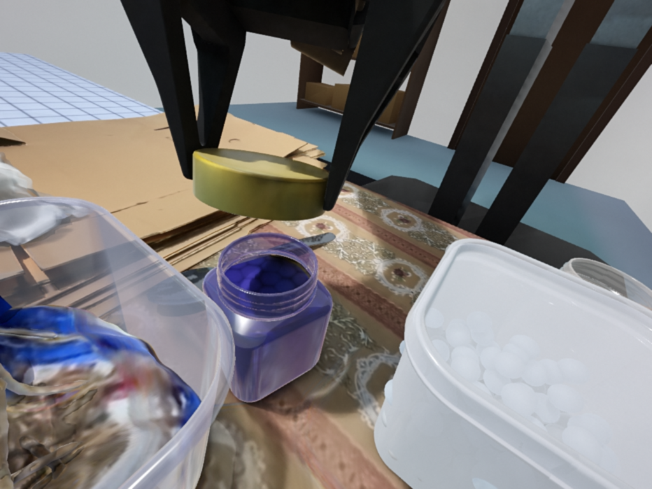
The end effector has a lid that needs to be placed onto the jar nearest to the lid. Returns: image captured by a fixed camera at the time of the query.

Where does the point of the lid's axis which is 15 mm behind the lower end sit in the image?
[267, 163]
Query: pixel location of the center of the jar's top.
[270, 259]
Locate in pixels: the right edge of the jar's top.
[318, 260]
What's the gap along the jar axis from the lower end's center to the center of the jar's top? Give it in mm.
36.5 mm
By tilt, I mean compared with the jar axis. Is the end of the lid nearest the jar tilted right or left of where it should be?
left
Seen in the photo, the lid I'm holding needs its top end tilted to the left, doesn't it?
Yes
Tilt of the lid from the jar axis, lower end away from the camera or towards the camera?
Towards
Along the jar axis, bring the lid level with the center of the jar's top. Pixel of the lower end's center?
[262, 259]
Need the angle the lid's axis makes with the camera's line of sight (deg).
74°
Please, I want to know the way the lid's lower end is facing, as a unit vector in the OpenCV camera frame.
[-0.20, 0.90, 0.39]
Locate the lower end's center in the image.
[263, 197]
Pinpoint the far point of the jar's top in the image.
[270, 231]
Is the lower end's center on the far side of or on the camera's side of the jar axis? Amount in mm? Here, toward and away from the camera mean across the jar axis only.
Camera's side, 0.3 mm
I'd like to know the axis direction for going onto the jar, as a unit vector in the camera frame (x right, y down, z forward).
[-0.16, 0.80, 0.58]
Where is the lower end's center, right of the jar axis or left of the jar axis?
Left
